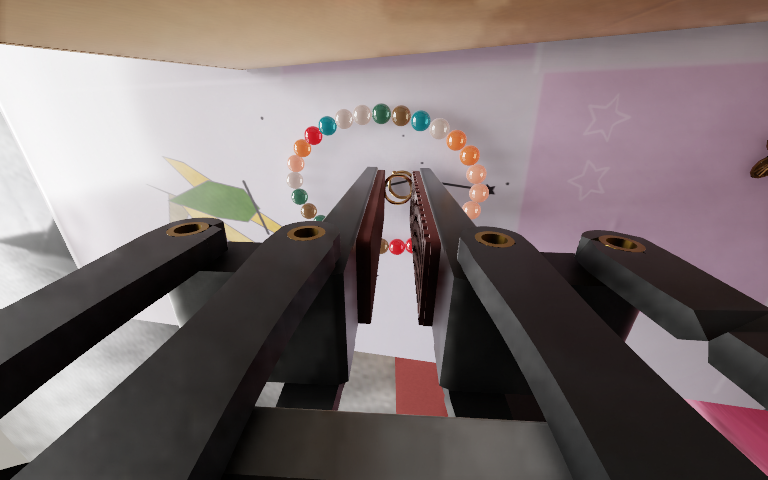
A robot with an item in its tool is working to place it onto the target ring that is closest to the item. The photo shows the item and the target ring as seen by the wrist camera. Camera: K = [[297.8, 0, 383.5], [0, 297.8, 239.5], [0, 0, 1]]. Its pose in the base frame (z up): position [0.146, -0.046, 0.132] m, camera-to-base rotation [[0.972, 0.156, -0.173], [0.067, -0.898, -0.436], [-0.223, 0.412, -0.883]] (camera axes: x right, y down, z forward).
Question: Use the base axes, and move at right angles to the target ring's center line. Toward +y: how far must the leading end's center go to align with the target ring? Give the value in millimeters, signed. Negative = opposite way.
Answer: 0.0
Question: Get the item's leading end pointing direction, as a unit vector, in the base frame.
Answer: [-0.16, -0.22, -0.96]
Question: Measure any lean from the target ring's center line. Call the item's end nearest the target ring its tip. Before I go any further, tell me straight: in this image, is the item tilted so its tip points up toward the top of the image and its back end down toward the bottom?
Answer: No
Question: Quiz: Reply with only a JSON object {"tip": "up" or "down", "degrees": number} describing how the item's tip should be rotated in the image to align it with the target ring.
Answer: {"tip": "up", "degrees": 12}
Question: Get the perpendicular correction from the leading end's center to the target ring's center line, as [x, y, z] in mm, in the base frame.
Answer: [-0.2, 0.0, 0.0]
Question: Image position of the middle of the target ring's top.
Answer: (401, 184)
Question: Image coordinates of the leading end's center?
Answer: (398, 188)
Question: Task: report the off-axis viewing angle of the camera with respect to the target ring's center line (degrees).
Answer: 17°
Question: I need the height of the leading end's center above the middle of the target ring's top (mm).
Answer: 6.8 mm
